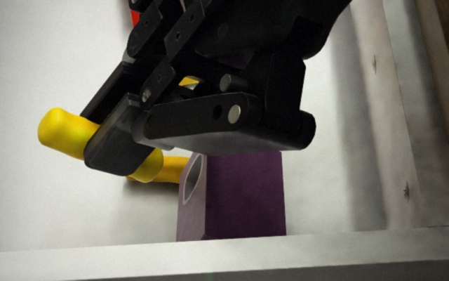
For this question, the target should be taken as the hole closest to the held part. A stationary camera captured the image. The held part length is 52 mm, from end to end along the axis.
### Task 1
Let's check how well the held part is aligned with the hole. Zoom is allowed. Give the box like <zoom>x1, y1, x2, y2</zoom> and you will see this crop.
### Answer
<zoom>30, 60, 220, 250</zoom>
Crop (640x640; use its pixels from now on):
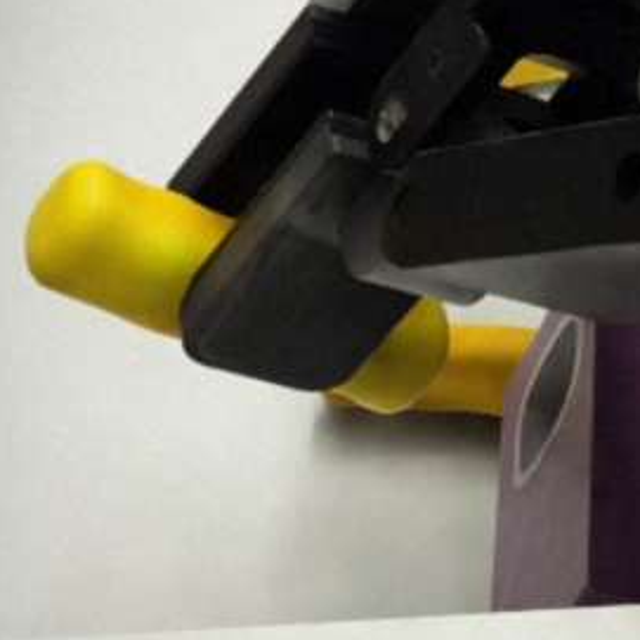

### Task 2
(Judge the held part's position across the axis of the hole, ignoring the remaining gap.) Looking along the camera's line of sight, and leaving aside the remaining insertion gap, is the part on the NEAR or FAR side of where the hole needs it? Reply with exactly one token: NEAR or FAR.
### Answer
FAR

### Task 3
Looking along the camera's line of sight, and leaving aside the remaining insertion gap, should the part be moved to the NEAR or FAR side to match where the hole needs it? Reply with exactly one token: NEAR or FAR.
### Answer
NEAR

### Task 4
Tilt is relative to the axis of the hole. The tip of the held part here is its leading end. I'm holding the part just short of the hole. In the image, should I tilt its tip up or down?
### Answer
Up

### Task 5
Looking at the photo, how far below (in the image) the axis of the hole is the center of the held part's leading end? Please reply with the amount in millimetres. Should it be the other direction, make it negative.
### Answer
1

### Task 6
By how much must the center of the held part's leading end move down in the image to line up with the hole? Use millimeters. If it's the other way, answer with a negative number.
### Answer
-1

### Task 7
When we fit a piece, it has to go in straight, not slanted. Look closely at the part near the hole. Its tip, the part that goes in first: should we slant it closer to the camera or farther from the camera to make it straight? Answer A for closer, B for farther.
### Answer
A

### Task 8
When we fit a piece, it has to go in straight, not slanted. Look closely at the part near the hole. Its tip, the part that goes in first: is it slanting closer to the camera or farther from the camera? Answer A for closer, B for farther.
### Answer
B
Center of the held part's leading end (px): (425,359)
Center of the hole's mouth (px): (547,395)
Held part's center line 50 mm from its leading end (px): (65,222)
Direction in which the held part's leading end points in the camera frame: [0.76, 0.32, 0.57]
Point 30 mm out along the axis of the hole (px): (311,315)
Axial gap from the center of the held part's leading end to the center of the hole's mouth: 15 mm
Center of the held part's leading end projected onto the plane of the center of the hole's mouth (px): (538,397)
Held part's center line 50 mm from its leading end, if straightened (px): (22,223)
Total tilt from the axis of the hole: 20°
